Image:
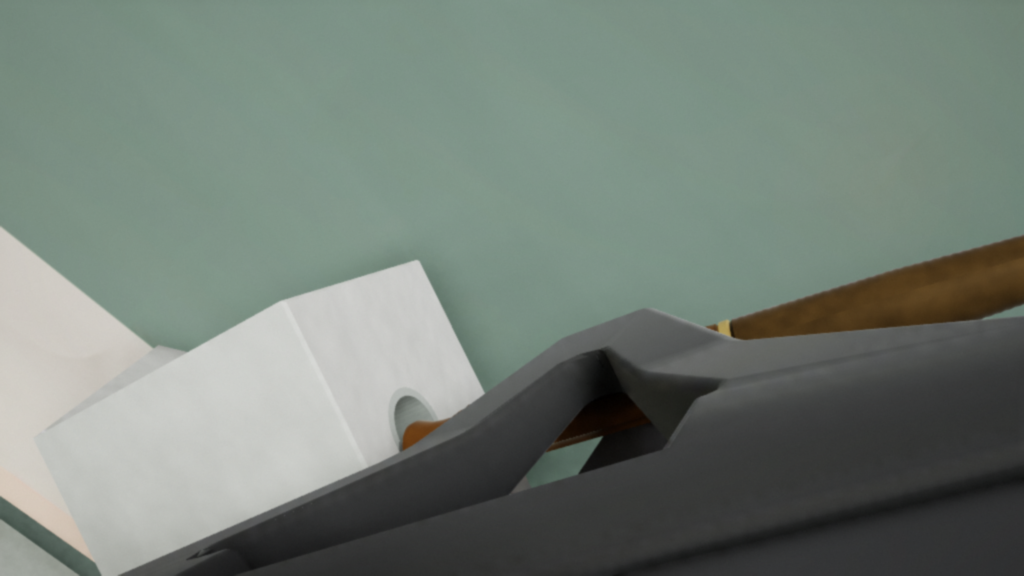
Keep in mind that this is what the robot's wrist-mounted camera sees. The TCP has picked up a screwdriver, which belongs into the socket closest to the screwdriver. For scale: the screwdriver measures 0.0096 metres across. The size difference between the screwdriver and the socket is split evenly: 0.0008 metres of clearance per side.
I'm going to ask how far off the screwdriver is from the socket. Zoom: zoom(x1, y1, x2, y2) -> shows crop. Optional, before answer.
zoom(370, 256, 690, 576)
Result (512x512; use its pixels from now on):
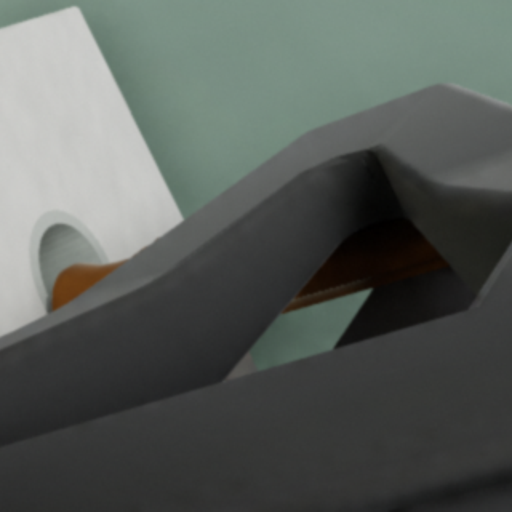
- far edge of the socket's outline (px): x=104, y=267
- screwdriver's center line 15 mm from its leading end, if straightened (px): x=214, y=260
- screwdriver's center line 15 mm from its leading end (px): x=219, y=274

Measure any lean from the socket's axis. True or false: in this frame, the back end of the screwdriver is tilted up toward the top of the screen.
False

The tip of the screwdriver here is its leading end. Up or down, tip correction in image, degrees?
Down 5°
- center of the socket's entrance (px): x=76, y=278

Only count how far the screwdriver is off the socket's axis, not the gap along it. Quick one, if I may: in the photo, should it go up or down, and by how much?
Up, 3 mm

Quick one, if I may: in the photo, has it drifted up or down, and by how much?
Down, 3 mm
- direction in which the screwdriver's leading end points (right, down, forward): [-0.87, 0.33, 0.37]

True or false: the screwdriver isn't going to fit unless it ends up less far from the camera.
False
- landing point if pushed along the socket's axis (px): x=67, y=322
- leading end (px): x=79, y=317
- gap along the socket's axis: 1 mm
